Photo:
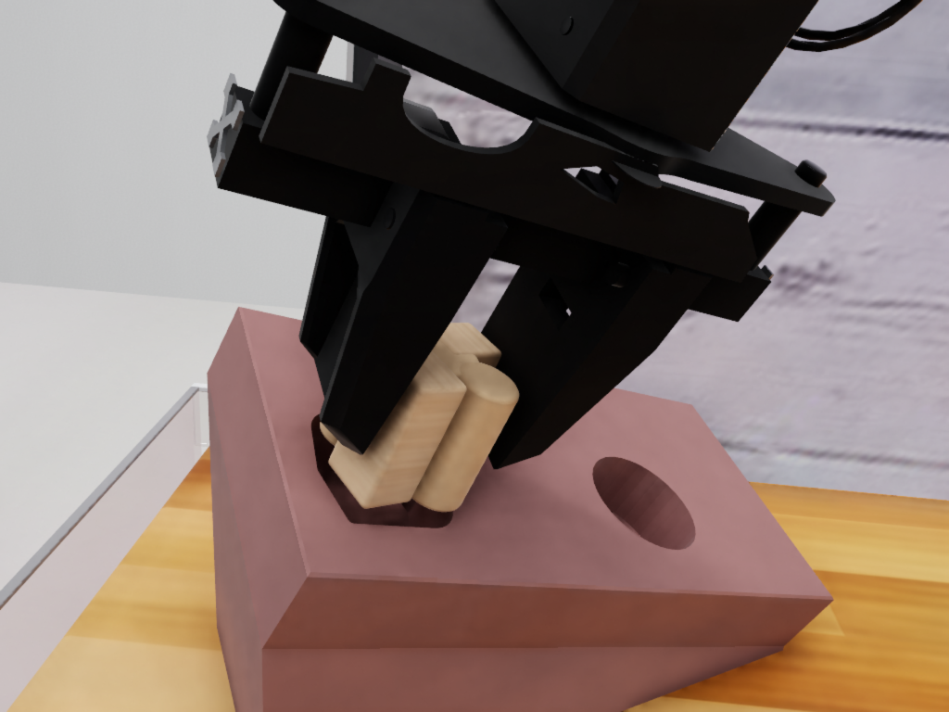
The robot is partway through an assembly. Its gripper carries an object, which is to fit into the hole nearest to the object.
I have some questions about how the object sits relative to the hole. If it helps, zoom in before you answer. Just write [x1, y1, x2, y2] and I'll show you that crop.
[230, 300, 530, 600]
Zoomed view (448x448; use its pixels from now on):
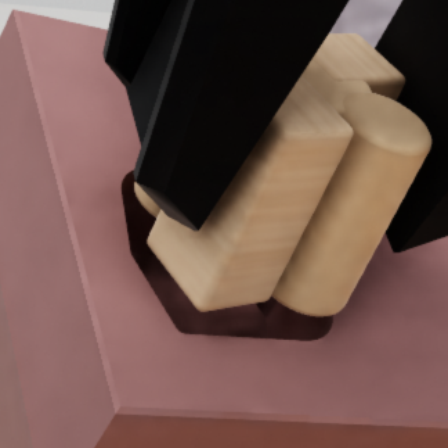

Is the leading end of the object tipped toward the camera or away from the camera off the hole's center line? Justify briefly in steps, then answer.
Leading end at (242, 245)
20 mm back along its center line: (304, 118)
If it were straight, that would be at (315, 131)
The difference has a component of 5.2 px away from the camera
At about 4.21 px/mm, that's 5.2 / 4.21 = 1.2 mm
Its tail end leans asin(1.2 / 20) = 3° that way, so its leading end points toward the camera
Final answer: toward

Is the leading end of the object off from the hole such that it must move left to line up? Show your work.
Leading end at (242, 245), hole at (232, 253)
Gap along the axis ≈ 1.9 mm
Pushed straight in, it lands at (236, 255)
Its miss has a component of 4.9 px right
Scale that way ≈ 7.84 px/mm
Offset = 4.9 / 7.84 = 0.6 mm
Final answer: yes

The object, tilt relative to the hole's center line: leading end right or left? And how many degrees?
5° right
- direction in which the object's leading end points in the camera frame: [-0.41, 0.81, 0.41]
